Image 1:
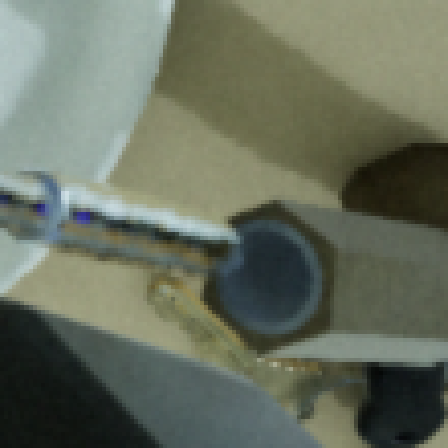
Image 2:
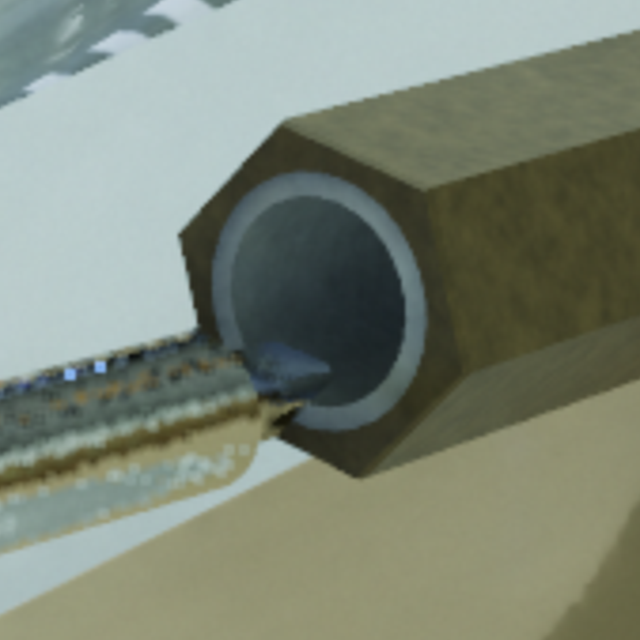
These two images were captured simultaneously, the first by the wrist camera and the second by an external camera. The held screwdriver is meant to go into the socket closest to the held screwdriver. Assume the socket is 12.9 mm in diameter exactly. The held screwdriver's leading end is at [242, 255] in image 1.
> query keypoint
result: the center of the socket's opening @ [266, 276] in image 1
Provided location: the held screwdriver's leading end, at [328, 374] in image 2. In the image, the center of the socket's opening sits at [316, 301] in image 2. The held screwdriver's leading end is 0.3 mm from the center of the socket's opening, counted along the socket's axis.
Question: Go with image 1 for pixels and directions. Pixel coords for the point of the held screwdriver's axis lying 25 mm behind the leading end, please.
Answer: [160, 236]

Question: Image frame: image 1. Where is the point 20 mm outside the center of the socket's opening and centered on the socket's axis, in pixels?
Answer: [195, 268]

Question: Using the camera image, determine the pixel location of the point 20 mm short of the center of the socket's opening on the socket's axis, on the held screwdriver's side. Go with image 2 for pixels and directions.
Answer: [104, 366]

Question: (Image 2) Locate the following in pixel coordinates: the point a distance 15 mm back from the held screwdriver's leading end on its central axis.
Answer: [159, 422]

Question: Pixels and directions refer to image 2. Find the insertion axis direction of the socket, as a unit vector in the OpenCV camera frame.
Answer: [0.67, -0.20, 0.72]

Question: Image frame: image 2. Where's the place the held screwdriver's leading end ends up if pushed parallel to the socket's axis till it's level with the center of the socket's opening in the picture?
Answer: [331, 373]

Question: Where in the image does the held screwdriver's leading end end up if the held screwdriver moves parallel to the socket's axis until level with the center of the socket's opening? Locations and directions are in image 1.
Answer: [243, 255]

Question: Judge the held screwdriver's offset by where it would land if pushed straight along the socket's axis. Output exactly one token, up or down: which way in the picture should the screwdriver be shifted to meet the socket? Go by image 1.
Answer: down

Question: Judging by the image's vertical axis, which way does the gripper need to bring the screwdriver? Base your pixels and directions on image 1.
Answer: Down

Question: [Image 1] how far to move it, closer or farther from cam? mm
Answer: closer, 4 mm

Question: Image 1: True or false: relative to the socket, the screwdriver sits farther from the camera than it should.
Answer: True

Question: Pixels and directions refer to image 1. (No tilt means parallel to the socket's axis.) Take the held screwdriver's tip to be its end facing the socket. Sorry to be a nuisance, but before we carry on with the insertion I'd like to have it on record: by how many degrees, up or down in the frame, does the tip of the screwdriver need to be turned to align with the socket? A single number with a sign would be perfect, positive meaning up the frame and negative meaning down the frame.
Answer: +2°

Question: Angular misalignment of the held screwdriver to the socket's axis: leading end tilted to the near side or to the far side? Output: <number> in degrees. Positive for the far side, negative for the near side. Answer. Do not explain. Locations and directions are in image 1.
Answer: 3

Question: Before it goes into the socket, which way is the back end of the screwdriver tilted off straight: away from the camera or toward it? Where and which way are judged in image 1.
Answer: The back end is tilted 3° toward the camera.
